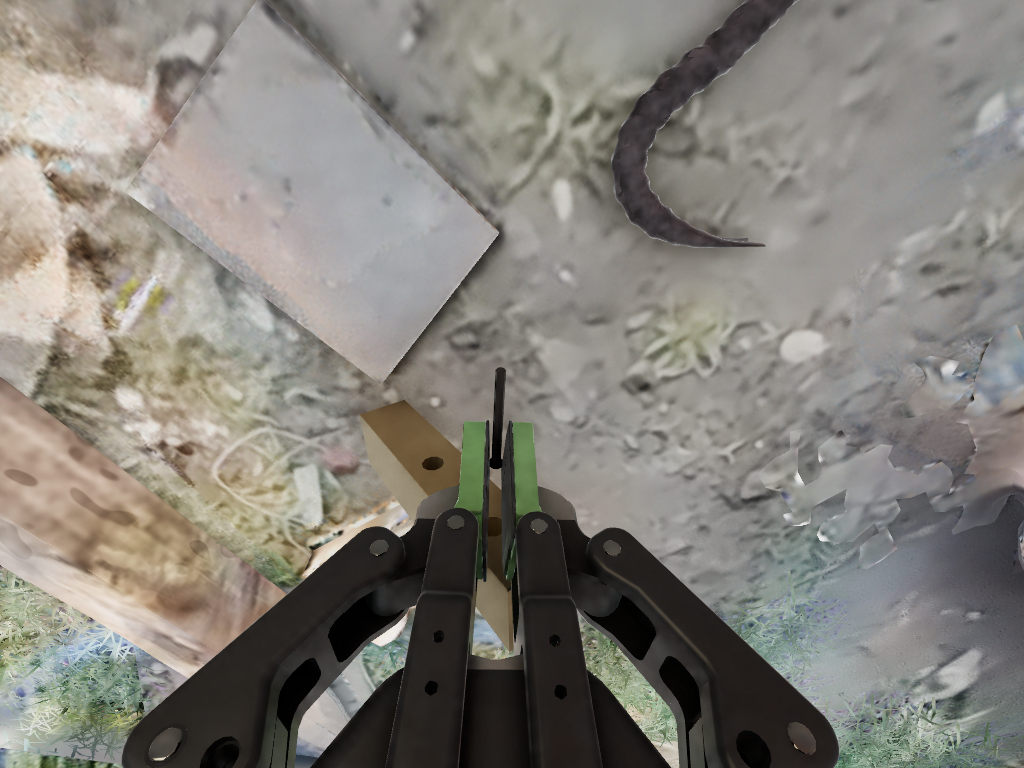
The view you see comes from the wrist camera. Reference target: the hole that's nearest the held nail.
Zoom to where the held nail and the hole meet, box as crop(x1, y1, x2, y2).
crop(420, 350, 620, 550)
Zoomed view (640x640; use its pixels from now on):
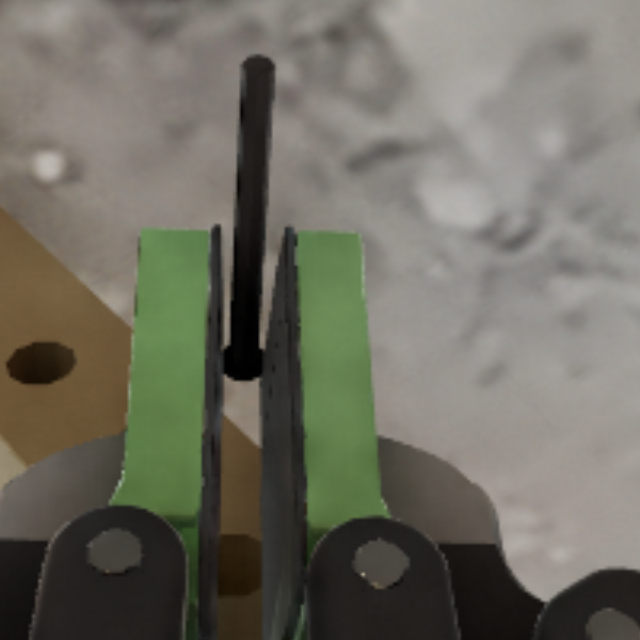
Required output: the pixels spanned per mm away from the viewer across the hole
6.0
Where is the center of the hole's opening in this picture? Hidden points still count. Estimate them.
[232, 564]
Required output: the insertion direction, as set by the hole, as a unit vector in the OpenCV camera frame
[0.02, 0.88, 0.47]
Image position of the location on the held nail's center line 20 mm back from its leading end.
[249, 233]
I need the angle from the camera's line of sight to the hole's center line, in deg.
44
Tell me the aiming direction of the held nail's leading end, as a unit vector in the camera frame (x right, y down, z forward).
[-0.06, 0.81, 0.58]
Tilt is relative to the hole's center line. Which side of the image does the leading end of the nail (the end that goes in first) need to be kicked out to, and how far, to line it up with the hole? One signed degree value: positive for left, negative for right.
-4°
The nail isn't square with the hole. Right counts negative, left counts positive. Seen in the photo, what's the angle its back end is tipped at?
-4°
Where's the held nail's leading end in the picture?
[242, 365]
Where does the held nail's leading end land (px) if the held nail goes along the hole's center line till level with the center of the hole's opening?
[251, 563]
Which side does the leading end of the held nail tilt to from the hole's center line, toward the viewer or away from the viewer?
away
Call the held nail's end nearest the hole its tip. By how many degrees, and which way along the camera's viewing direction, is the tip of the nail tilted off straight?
8° away from the camera
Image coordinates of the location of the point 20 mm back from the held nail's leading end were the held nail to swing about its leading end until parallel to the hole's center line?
[236, 217]
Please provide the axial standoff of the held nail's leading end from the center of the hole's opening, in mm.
31.0
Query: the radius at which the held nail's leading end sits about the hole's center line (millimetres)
2.3
